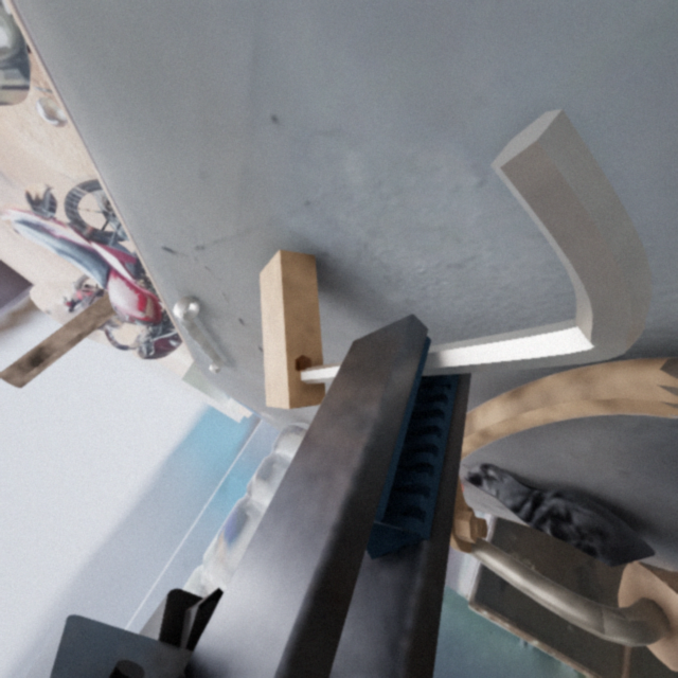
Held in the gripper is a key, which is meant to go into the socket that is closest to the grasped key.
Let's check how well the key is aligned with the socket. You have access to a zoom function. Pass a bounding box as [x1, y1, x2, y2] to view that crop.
[280, 310, 390, 420]
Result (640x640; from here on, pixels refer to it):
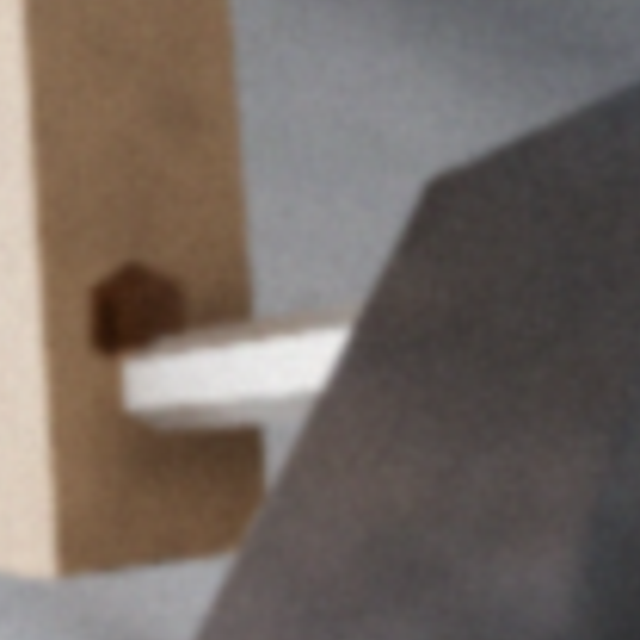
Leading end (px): (160, 384)
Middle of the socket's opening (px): (137, 316)
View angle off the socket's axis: 24°
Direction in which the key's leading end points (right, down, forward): [-0.50, 0.17, 0.85]
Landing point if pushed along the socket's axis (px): (143, 386)
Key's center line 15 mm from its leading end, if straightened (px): (247, 374)
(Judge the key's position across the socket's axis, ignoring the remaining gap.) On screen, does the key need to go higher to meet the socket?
Yes
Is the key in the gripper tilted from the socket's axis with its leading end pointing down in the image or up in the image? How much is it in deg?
1° down
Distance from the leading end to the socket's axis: 5.6 mm
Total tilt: 1°
